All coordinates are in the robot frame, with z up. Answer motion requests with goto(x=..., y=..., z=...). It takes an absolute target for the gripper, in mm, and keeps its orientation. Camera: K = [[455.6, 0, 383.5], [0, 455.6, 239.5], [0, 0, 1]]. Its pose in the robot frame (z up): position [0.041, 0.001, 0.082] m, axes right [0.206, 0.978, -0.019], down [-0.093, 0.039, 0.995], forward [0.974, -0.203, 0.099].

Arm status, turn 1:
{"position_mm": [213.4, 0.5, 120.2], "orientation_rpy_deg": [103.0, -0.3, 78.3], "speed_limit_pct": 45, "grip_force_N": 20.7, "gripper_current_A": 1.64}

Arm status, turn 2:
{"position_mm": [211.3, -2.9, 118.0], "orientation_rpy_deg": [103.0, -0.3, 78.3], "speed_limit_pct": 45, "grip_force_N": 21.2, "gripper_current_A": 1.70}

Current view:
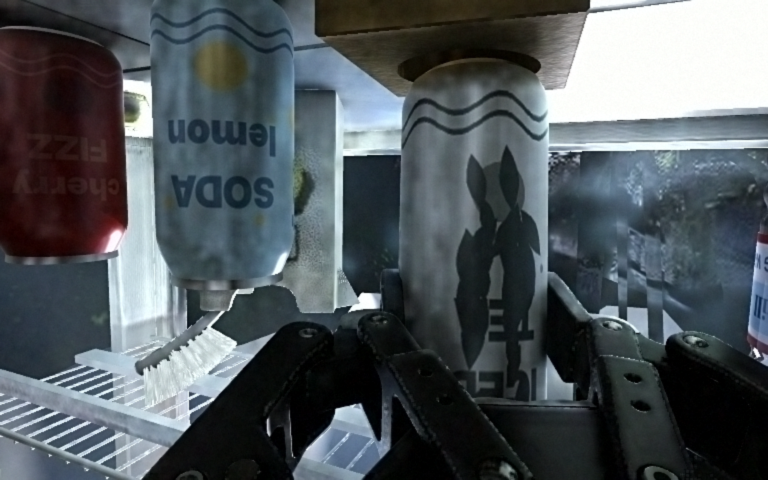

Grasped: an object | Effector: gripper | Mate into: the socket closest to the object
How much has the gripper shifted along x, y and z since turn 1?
[-2.1, -3.4, -2.2]

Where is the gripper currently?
[211.3, -2.9, 118.0]
